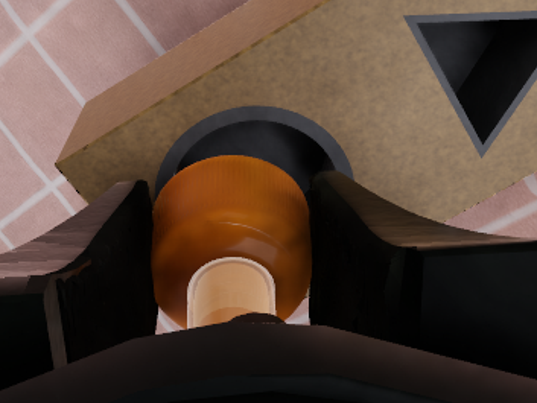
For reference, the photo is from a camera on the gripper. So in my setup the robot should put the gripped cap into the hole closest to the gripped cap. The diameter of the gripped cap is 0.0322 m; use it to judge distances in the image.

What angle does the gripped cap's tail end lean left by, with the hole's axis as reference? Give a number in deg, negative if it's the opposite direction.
+1
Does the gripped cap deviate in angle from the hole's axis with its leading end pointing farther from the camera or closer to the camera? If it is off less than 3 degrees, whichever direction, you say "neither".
closer
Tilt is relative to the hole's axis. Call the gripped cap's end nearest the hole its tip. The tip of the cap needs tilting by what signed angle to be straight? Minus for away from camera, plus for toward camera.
-4°
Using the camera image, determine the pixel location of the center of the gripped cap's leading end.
[231, 220]
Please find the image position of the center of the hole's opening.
[256, 198]
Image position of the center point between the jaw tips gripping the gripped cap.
[231, 229]
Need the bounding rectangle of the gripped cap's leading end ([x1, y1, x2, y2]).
[153, 152, 308, 281]
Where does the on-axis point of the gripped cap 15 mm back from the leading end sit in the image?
[230, 265]
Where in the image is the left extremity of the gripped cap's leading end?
[152, 223]
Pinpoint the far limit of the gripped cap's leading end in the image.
[234, 282]
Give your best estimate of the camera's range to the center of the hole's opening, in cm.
16.0 cm
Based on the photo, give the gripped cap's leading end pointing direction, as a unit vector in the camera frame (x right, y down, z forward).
[-0.08, -0.46, 0.89]
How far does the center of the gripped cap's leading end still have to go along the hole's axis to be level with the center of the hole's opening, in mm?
9 mm
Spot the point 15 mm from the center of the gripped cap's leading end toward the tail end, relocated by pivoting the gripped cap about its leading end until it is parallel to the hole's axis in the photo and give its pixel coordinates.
[231, 260]
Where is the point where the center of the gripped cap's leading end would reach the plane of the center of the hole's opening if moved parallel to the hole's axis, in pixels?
[231, 198]
